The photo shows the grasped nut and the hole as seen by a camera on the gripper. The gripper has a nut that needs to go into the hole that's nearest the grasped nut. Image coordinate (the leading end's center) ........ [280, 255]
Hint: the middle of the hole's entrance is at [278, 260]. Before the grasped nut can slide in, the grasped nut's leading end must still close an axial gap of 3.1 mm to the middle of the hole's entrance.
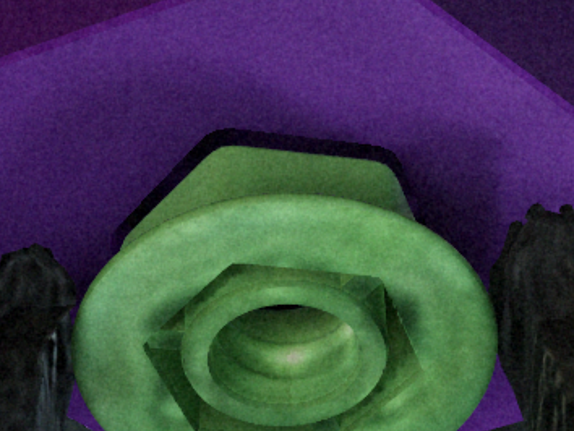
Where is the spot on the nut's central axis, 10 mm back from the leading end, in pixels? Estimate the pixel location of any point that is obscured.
[284, 338]
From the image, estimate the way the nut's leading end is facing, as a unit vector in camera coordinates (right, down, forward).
[-0.02, -0.66, 0.75]
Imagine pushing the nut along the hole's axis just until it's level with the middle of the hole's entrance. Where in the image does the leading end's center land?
[279, 233]
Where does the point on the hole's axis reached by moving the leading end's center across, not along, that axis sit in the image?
[279, 282]
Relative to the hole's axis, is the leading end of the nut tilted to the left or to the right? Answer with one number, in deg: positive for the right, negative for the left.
0
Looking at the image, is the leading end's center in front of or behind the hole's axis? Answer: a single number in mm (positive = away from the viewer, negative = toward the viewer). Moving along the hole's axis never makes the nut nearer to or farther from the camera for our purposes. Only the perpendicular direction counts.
-3.0
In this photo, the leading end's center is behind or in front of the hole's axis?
in front
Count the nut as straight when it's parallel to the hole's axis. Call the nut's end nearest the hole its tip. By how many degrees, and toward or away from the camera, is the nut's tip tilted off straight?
5 degrees, toward the camera.
